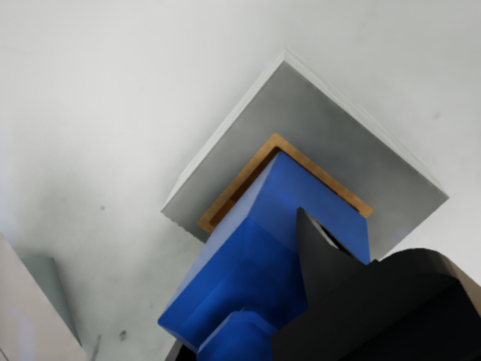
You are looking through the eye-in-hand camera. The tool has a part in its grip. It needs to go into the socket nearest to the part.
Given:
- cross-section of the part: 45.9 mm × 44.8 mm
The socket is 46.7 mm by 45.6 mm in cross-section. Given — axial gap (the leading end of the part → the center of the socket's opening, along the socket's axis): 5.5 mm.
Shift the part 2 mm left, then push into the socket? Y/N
No. Swing the part's back end 6° right and 5° away from the camera, pivoting on its leading end. Then make that move, and slide it straight in.
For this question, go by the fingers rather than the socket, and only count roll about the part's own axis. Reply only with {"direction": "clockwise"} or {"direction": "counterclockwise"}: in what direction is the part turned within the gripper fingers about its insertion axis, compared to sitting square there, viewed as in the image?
{"direction": "counterclockwise"}
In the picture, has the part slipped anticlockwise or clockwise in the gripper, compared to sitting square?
anticlockwise
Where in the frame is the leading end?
(288, 224)
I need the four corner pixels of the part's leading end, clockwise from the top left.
(280, 149), (367, 219), (295, 292), (214, 228)
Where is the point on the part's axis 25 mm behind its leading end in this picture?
(280, 251)
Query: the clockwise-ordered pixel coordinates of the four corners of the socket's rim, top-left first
(276, 144), (360, 211), (288, 281), (207, 222)
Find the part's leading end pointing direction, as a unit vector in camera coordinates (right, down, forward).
[0.20, -0.31, 0.93]
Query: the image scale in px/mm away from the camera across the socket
2.1
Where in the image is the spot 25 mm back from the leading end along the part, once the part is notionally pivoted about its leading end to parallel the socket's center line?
(287, 256)
